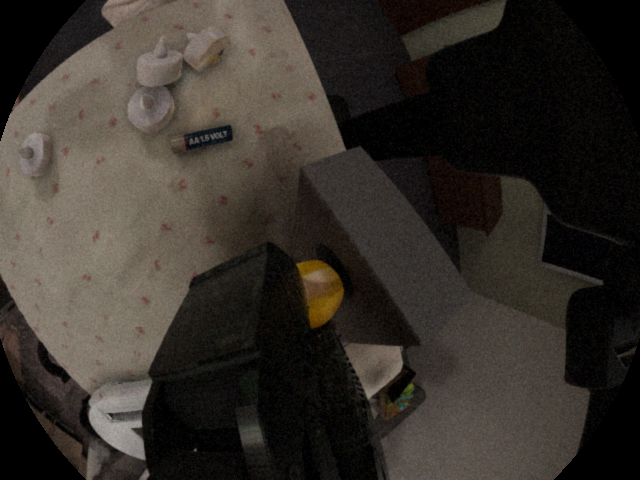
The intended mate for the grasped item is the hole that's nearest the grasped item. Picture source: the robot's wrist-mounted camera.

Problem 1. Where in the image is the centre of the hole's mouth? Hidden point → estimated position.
[333, 272]

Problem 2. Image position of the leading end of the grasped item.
[334, 275]

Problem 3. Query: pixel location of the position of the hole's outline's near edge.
[343, 266]

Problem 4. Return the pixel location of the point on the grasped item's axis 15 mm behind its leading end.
[311, 291]

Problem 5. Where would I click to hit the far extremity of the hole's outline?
[326, 276]

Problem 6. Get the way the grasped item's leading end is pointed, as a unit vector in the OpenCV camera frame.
[0.78, -0.53, 0.33]

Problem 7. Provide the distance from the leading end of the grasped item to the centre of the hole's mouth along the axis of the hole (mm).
4.0 mm

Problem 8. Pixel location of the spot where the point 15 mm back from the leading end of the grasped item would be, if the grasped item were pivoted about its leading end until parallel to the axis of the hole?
[309, 289]

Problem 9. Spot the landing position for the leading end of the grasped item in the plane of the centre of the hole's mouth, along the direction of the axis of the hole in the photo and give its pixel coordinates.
[340, 271]

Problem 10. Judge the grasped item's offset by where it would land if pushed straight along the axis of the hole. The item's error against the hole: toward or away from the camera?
Toward

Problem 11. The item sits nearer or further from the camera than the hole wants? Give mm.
Nearer, 10.0 mm.

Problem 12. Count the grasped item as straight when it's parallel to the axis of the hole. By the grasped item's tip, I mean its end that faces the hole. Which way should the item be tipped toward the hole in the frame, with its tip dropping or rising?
dropping

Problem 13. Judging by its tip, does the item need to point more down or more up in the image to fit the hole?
down

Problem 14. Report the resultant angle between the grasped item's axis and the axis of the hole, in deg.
6°
